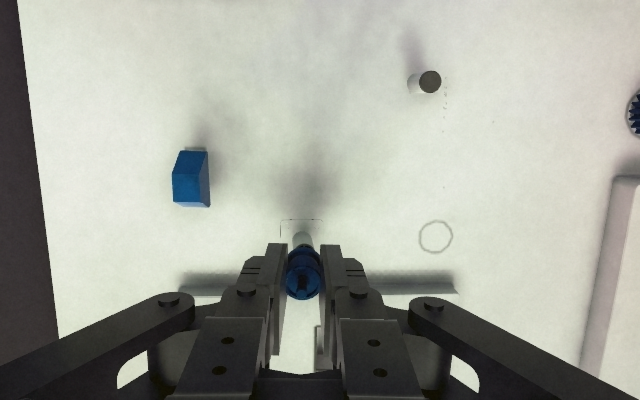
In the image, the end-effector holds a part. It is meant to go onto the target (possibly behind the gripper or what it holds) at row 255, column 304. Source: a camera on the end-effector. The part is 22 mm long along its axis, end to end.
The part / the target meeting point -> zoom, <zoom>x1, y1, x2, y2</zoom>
<zoom>240, 230, 340, 330</zoom>
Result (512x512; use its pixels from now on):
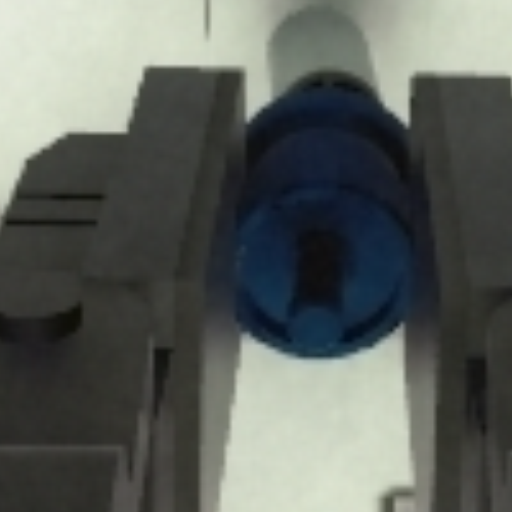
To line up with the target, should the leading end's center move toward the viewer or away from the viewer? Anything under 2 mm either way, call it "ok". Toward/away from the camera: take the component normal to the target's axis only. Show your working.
Leading end at (326,172), target at (330,130)
Gap along the axis ≈ 1.5 mm
Pushed straight on, it lands at (326,164)
Its miss has a component of 33.4 px away from the viewer
Scale that way ≈ 12.84 px/mm
Offset = 33.4 / 12.84 = 2.6 mm
So: Toward
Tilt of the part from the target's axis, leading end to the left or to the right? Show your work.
Leading end at (326,172)
20 mm back along its center line: (321,308)
If it were straight, that would be at (339,288)
The difference has a component of 19.8 px to the left
At about 15.62 px/mm, that's 19.8 / 15.62 = 1.3 mm
Its back end leans asin(1.3 / 20) = 4° that way, so its leading end points to the right
So: Right
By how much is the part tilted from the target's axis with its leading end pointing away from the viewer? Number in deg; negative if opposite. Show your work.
If it were straight, the part would be seen about 22° from end-on
It's seen about 26° from end-on
Its back end leans 26 - 22 = 4° away from the viewer, so its leading end points toward the viewer
So: -4
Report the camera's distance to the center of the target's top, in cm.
16.6 cm
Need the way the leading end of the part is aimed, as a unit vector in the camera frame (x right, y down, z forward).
[-0.02, -0.30, 0.95]
